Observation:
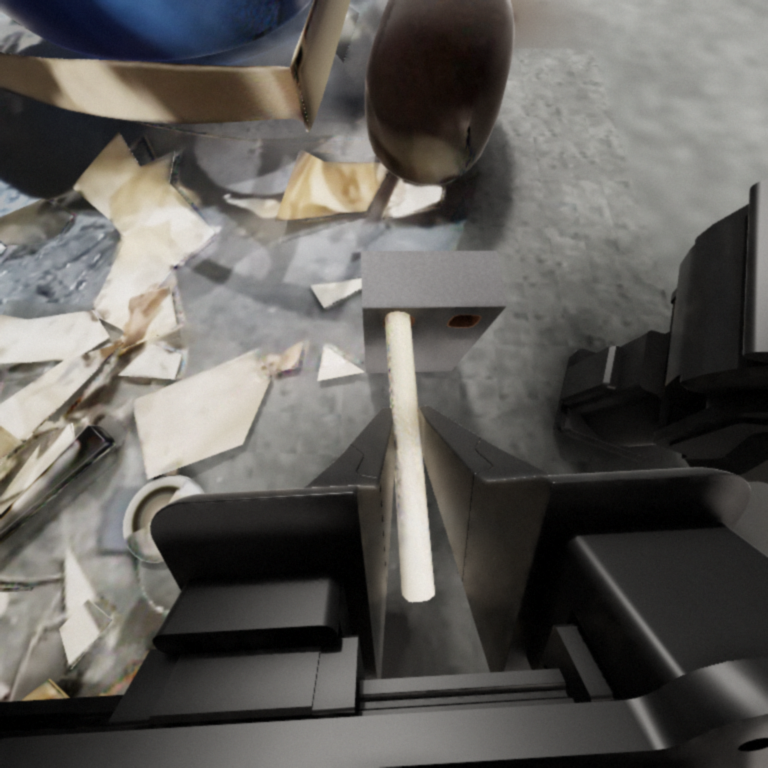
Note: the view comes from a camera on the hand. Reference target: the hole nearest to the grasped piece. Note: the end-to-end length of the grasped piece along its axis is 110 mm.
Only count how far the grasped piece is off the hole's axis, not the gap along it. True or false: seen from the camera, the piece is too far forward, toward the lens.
True
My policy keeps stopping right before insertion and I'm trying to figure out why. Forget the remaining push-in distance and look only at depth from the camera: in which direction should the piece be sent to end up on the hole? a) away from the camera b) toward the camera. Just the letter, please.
a
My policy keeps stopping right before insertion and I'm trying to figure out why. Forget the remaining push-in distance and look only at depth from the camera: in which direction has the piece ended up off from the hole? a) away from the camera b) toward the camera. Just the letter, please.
b
